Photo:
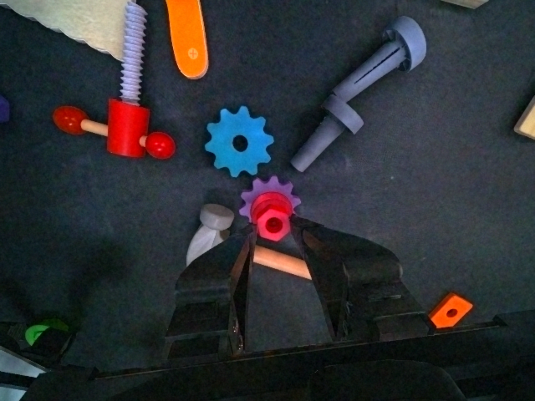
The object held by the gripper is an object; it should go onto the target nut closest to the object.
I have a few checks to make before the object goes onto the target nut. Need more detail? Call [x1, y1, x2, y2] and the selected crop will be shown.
[220, 170, 330, 280]
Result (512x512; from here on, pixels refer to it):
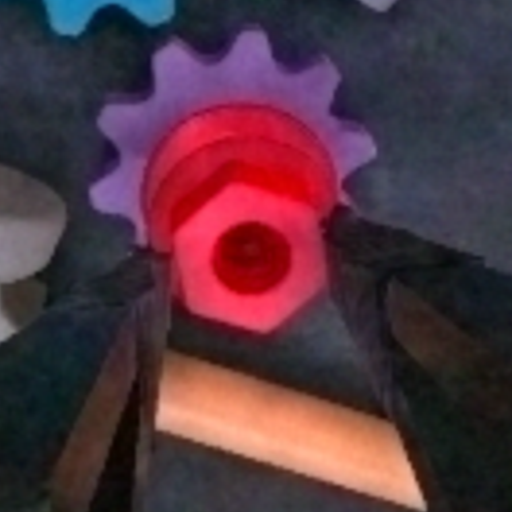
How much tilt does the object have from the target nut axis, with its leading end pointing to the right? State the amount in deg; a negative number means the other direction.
0
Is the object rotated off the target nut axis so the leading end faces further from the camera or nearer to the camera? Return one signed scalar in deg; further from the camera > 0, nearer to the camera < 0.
0
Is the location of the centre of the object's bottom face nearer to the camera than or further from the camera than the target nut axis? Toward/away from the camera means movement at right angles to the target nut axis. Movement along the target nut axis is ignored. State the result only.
further
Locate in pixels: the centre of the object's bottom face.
(245,229)
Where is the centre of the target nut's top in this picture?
(240,201)
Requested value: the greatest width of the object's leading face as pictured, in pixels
197 px
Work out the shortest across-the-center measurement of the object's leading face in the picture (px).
182 px
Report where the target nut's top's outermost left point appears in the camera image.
(141,218)
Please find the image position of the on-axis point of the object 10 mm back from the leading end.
(249,252)
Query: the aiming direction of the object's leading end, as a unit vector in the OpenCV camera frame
[-0.04, -0.29, 0.96]
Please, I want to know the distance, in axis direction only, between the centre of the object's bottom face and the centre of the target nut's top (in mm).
0.1 mm
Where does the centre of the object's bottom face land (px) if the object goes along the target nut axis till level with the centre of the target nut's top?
(245,229)
